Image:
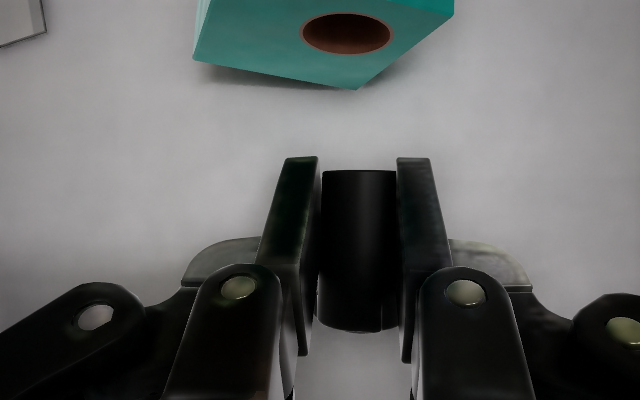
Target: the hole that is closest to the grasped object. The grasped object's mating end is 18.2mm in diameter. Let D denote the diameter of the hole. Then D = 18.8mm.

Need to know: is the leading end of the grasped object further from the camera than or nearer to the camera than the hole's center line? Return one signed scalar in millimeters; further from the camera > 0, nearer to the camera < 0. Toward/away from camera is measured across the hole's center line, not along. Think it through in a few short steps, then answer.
Leading end at (361, 170), hole at (346, 35)
Gap along the axis ≈ 28.7 mm
Pushed straight in, it lands at (366, 43)
Its miss has a component of 7.6 px further from the camera
Scale that way ≈ 2.1 px/mm
Offset = 7.6 / 2.1 = 3.6 mm
Final answer: 3.6

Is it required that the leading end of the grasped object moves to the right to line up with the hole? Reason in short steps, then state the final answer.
Leading end at (361, 170), hole at (346, 35)
Gap along the axis ≈ 28.7 mm
Pushed straight in, it lands at (366, 43)
Its miss has a component of 20.1 px to the right
Scale that way ≈ 4.6 px/mm
Offset = 20.1 / 4.6 = 4.4 mm
Final answer: No

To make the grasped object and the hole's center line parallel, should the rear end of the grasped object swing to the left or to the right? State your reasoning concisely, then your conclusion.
Leading end at (361, 170)
30 mm back along its center line: (361, 310)
If it were straight, that would be at (355, 314)
The difference has a component of 6.3 px to the right
At about 4.79 px/mm, that's 6.3 / 4.79 = 1.3 mm
Its rear end leans asin(1.3 / 30) = 2° that way, so its leading end points to the left
Final answer: Left

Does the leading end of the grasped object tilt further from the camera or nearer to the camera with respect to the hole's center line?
Nearer

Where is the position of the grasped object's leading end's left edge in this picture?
(322, 170)

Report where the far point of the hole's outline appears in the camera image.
(346, 54)

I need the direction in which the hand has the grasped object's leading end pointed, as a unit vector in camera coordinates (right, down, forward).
[0.00, -1.00, -0.03]

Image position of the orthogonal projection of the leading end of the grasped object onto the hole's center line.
(340, 166)

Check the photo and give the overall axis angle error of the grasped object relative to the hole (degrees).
11°
